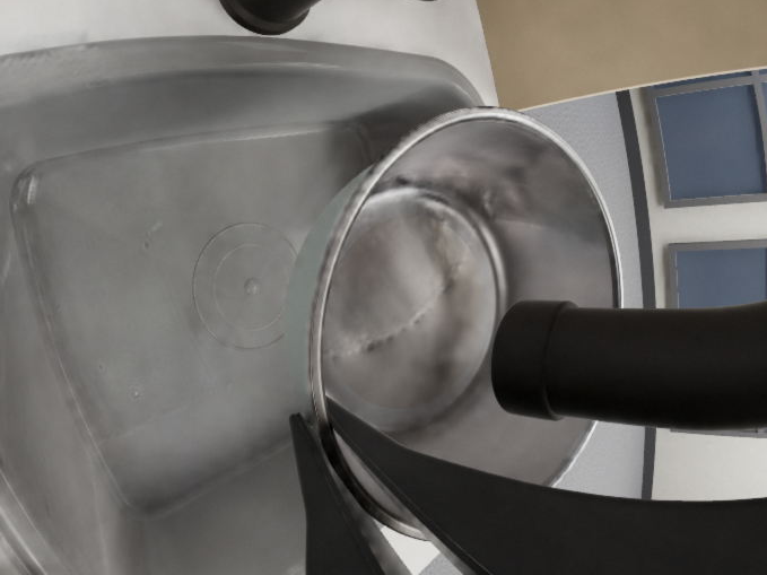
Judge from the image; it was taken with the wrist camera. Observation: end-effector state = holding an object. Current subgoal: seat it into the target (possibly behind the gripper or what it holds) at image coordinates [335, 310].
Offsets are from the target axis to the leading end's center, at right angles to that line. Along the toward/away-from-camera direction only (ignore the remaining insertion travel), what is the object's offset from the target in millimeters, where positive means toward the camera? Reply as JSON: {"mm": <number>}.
{"mm": -24}
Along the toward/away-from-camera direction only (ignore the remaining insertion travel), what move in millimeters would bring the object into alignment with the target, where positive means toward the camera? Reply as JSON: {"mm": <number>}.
{"mm": 24}
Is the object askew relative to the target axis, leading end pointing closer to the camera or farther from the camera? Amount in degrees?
Farther, 10.3 degrees
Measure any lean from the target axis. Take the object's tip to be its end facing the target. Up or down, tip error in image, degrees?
Up 3.9°
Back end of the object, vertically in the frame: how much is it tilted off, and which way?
3.9°, down
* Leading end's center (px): (413,313)
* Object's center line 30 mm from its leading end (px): (475,325)
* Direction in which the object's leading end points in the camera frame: [-0.63, 0.00, 0.77]
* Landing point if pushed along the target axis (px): (389,311)
